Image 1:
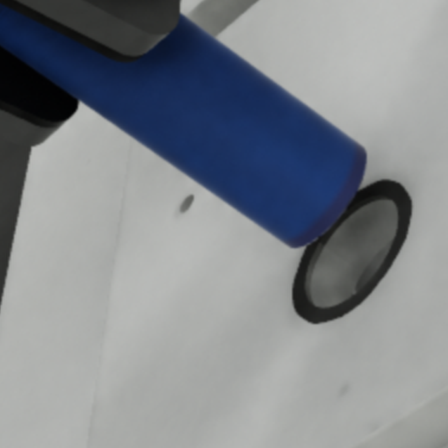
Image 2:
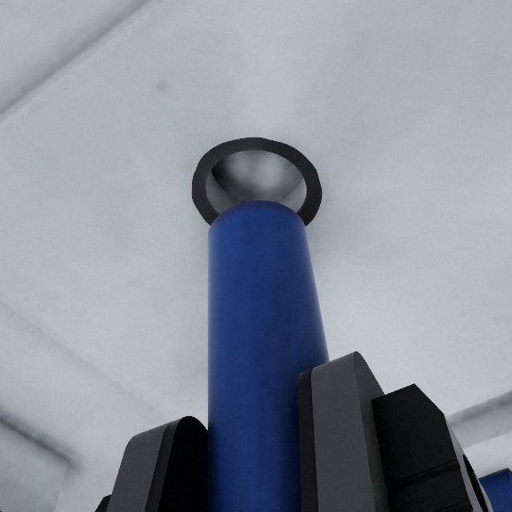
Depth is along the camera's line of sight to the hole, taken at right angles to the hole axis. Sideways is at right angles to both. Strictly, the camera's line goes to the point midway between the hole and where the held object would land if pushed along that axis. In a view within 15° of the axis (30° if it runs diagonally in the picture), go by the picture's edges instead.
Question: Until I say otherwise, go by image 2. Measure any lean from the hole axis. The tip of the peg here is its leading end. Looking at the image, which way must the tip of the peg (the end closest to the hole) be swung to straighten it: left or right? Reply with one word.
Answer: right
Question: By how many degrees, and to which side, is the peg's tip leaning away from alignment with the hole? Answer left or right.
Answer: 7 degrees, left
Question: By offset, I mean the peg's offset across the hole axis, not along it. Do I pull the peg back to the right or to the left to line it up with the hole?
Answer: left
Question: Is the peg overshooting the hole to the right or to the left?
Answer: right
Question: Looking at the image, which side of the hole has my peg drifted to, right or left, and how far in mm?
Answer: Right, 1 mm
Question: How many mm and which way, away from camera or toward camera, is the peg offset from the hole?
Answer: 4 mm away from the camera.
